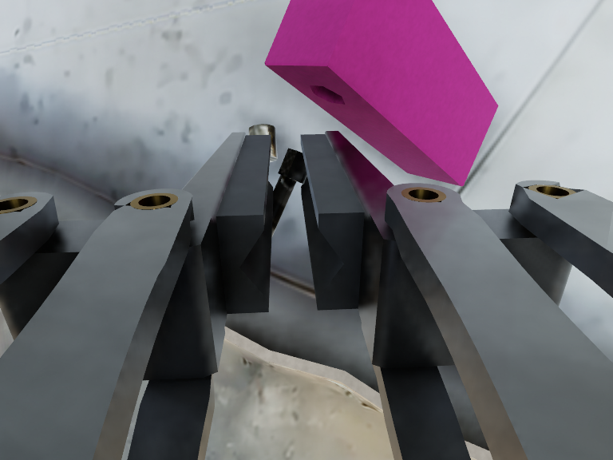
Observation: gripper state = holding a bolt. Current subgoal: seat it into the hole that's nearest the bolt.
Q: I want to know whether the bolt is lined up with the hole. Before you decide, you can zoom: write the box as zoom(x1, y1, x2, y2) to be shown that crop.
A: zoom(200, 30, 390, 220)
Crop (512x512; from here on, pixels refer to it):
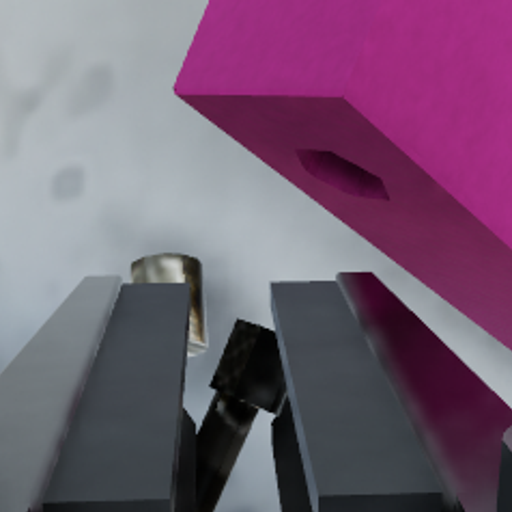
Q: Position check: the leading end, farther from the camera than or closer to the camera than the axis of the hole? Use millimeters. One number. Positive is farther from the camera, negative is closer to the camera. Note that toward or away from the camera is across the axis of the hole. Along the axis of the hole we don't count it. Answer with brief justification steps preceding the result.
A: Leading end at (273, 333), hole at (342, 174)
Gap along the axis ≈ 20.3 mm
Pushed straight in, it lands at (342, 169)
Its miss has a component of 5.2 px closer to the camera
Scale that way ≈ 2.64 px/mm
Offset = 5.2 / 2.64 = 2.0 mm
So: -2.0
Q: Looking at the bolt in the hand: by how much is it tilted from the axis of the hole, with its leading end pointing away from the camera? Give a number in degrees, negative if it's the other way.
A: -3
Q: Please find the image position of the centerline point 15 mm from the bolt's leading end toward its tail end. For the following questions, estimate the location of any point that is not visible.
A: (221, 453)
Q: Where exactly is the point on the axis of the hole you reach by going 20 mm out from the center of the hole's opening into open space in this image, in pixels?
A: (275, 334)
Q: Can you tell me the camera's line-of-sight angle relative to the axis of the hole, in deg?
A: 73
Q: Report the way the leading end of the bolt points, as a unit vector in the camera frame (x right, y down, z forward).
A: [0.40, -0.91, -0.08]
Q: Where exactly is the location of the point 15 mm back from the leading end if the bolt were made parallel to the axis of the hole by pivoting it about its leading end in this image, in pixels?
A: (222, 453)
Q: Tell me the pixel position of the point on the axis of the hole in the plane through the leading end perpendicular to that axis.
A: (274, 336)
